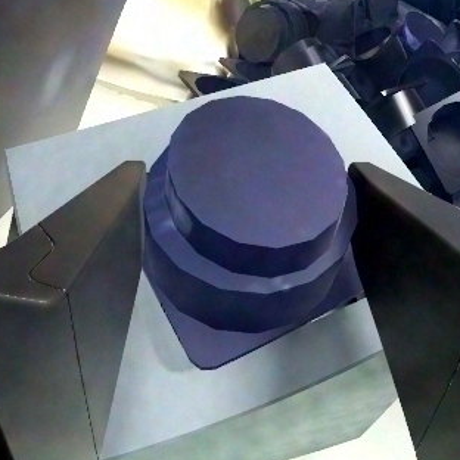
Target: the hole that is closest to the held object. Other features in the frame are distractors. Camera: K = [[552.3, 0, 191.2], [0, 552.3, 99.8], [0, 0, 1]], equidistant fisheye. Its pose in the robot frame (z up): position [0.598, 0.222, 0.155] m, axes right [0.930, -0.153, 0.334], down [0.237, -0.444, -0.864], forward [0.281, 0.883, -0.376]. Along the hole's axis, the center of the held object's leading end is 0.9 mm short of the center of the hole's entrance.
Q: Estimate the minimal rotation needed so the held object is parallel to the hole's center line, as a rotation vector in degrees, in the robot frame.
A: [1, -1, 0]

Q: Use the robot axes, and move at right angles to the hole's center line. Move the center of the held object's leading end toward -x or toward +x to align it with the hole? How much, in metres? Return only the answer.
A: -x, 0.0021 m

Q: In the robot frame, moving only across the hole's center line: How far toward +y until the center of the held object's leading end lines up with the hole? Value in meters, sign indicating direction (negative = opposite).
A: 0.0028

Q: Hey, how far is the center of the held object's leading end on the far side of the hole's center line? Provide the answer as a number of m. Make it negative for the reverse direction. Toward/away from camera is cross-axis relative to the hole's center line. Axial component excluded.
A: -0.0022

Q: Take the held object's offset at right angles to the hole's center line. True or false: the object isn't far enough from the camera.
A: True

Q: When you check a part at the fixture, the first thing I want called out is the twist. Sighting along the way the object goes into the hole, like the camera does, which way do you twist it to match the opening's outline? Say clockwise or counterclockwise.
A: clockwise

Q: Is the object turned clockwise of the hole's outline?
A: No.

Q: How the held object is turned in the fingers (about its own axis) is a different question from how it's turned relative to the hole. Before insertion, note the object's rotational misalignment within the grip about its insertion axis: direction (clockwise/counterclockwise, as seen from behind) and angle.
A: Counterclockwise, 27°

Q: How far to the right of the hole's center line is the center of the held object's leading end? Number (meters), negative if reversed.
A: 0.0027

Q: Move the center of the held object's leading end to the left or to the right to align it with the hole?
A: Left

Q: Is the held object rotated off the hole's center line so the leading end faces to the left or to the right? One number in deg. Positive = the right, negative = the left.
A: -1

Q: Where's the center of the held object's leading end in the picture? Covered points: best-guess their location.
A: x=243, y=247

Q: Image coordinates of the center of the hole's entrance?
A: x=231, y=239

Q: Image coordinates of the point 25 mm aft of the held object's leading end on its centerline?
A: x=255, y=177

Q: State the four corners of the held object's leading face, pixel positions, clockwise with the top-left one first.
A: x=112, y=209, x=275, y=146, x=379, y=282, x=198, y=377

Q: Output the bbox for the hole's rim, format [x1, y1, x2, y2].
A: [95, 131, 381, 378]

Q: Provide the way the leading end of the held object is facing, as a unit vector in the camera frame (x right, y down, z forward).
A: [-0.01, 0.71, 0.70]

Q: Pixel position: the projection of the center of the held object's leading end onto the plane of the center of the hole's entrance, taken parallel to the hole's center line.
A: x=242, y=249

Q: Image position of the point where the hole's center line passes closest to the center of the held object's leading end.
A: x=232, y=237
